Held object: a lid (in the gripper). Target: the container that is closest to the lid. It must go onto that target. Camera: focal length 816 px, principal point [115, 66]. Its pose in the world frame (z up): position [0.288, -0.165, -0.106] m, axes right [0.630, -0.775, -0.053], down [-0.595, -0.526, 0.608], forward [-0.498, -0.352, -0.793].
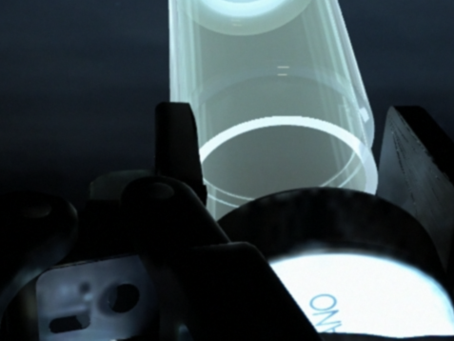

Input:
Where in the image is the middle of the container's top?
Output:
[278, 188]
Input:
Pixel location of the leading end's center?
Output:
[308, 276]
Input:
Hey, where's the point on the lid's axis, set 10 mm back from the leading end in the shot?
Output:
[317, 323]
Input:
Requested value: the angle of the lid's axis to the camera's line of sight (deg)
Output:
50
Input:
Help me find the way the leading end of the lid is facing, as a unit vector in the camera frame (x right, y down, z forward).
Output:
[0.03, -0.57, 0.82]
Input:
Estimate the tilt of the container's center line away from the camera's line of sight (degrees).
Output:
46
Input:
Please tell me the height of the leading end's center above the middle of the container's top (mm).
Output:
22
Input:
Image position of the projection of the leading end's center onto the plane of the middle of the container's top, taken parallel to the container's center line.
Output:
[293, 187]
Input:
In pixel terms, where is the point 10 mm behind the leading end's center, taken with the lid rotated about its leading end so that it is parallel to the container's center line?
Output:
[316, 325]
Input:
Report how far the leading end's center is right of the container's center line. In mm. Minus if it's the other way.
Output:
+3
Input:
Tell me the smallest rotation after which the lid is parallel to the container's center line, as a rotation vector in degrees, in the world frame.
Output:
[1, -3, 0]
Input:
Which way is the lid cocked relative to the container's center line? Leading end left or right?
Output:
left
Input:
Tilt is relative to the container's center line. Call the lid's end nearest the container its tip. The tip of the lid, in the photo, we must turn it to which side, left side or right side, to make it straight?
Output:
right
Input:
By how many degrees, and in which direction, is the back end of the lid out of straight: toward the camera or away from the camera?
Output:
2°, toward the camera
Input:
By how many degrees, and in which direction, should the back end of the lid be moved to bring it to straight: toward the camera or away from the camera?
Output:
2°, away from the camera
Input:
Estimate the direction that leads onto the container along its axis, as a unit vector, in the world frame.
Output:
[0.00, 0.00, -1.00]
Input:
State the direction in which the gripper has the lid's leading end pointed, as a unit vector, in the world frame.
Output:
[-0.05, -0.01, -1.00]
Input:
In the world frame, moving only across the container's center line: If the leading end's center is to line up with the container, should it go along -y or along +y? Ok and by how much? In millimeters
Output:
2 mm +y
